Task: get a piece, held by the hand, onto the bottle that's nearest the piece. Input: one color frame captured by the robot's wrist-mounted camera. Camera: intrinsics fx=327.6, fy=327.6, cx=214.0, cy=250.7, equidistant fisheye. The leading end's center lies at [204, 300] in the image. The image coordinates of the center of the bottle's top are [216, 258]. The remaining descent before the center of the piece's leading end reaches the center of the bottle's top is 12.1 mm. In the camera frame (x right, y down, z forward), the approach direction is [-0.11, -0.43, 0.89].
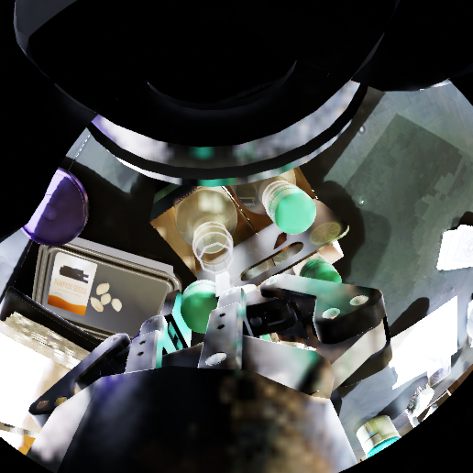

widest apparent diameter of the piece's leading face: 43 px
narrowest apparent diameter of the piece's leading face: 39 px
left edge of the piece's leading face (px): [182, 303]
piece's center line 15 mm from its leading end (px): [203, 311]
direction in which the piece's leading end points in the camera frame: [-0.03, -0.27, 0.96]
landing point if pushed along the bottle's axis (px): [202, 288]
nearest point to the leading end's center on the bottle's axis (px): [218, 268]
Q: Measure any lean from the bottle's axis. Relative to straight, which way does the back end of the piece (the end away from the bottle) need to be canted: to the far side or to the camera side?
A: Far side
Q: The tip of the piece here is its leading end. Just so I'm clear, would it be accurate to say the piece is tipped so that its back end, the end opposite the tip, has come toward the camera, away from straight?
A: Yes
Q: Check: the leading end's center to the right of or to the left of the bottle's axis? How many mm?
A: left, 12 mm
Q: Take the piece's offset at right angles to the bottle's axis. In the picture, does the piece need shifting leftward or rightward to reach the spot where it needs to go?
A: It needs shifting rightward.
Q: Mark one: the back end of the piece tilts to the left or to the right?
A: left
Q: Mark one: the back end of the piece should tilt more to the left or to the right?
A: right
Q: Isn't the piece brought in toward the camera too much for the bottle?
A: No
